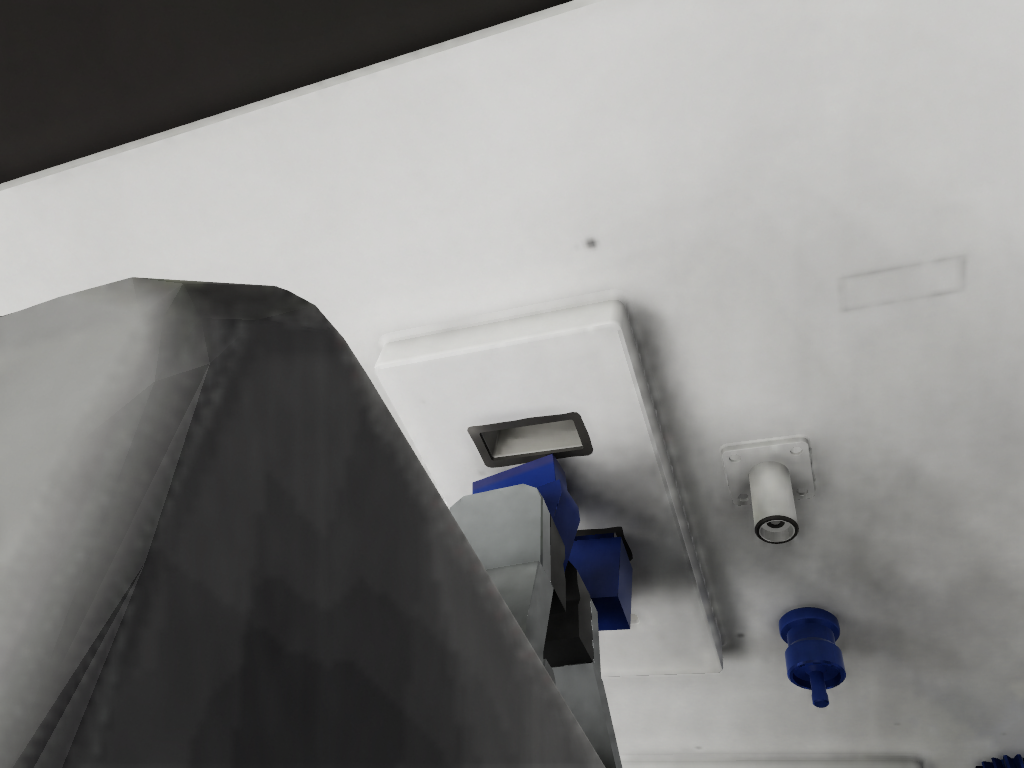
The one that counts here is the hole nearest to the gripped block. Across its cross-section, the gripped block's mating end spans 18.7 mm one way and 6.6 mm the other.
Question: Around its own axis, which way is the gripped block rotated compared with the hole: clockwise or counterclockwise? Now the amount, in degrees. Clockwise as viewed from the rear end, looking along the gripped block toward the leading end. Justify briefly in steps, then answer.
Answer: Across its leading end, its midline runs from [479, 491] to [559, 463]
Matched to the hole, that would run from [477, 488] to [561, 466]
So it's rolled about 7° counterclockwise
Answer: Counterclockwise, 7 degrees
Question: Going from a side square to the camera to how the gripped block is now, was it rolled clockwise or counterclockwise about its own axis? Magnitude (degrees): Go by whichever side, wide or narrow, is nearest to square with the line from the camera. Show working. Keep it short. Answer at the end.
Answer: Across its leading end, its midline runs from [479, 491] to [559, 463]
Square to the camera, that would run from [474, 480] to [562, 475]
So it's rolled about 23° counterclockwise
Answer: Counterclockwise, 23 degrees
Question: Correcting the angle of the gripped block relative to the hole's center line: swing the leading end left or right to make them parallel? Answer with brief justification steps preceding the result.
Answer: Leading end at [518, 477]
10 mm back along its center line: [520, 514]
If it were straight, that would be at [511, 514]
The difference has a component of 9.2 px right
At about 4.97 px/mm, that's 9.2 / 4.97 = 1.9 mm
Its rear end leans asin(1.9 / 10) = 11° that way, so its leading end points left
Answer: Right
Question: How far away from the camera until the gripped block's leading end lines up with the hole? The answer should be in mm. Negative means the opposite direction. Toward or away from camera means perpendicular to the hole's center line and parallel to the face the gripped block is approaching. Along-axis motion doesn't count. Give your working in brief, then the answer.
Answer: Leading end at [518, 477], hole at [531, 440]
Gap along the axis ≈ 3.0 mm
Pushed straight in, it lands at [520, 467]
Its miss has a component of 28.1 px farther from the camera
Scale that way ≈ 3.32 px/mm
Offset = 28.1 / 3.32 = 8.5 mm
Answer: -8.5
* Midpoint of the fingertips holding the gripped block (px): [527, 544]
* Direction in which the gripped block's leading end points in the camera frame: [-0.04, -0.65, 0.76]
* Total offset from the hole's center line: 8.5 mm
